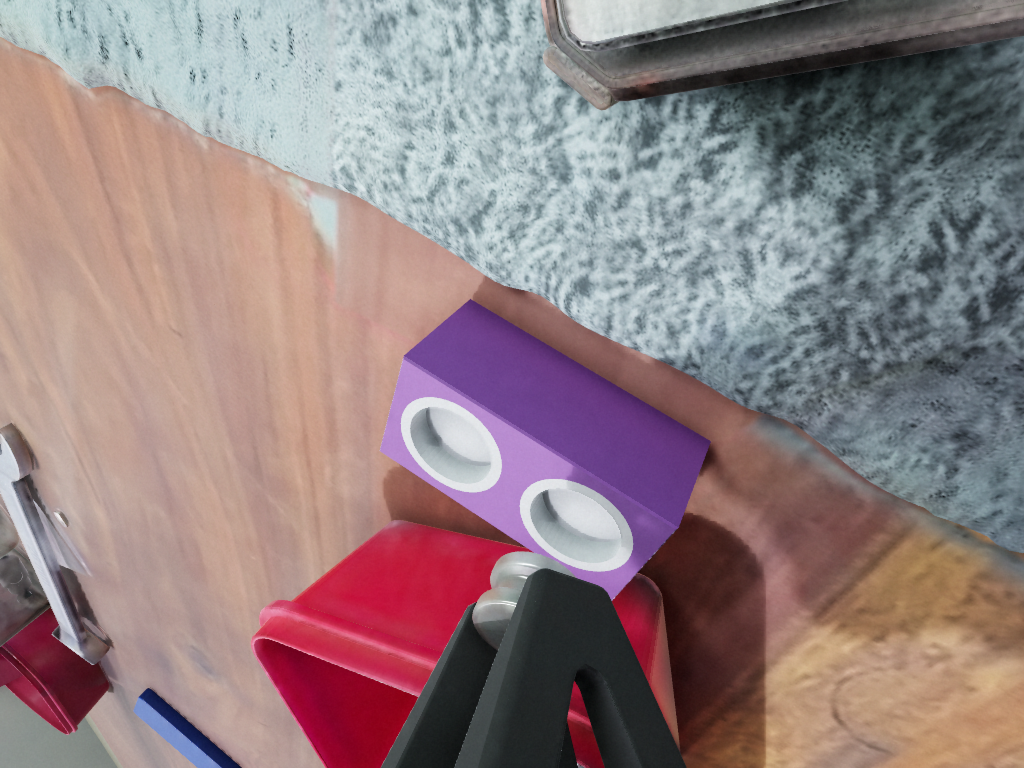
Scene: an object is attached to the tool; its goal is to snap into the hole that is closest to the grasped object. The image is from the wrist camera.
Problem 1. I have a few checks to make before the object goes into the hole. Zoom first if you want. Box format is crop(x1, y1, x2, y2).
crop(370, 350, 720, 700)
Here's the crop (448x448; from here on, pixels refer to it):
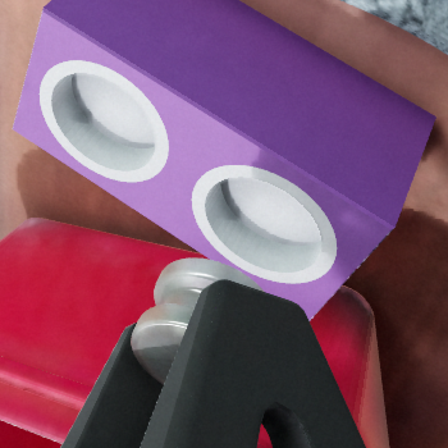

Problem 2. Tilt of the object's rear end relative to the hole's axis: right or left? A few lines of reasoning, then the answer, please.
Leading end at [217, 298]
10 mm back along its center line: [191, 360]
If it were straight, that would be at [184, 356]
The difference has a component of 8.4 px right
At about 7.91 px/mm, that's 8.4 / 7.91 = 1.1 mm
Its rear end leans asin(1.1 / 10) = 6° that way, so its leading end points left
Answer: Right

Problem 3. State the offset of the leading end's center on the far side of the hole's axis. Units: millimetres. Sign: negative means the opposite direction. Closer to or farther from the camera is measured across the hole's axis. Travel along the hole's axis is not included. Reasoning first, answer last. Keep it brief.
Leading end at [217, 298], hole at [261, 226]
Gap along the axis ≈ 22.3 mm
Pushed straight in, it lands at [276, 192]
Its miss has a component of 36.7 px toward the camera
Scale that way ≈ 4.01 px/mm
Offset = 36.7 / 4.01 = 9.2 mm
Answer: -9.2

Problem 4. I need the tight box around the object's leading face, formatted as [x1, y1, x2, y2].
[160, 255, 276, 338]

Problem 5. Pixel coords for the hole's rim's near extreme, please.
[281, 189]

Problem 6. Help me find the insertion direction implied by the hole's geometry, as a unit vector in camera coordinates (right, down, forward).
[0.45, -0.52, 0.72]

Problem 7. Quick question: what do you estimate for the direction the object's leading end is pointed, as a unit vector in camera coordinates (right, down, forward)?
[0.36, -0.57, 0.74]

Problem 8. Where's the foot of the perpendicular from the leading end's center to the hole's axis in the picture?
[203, 331]
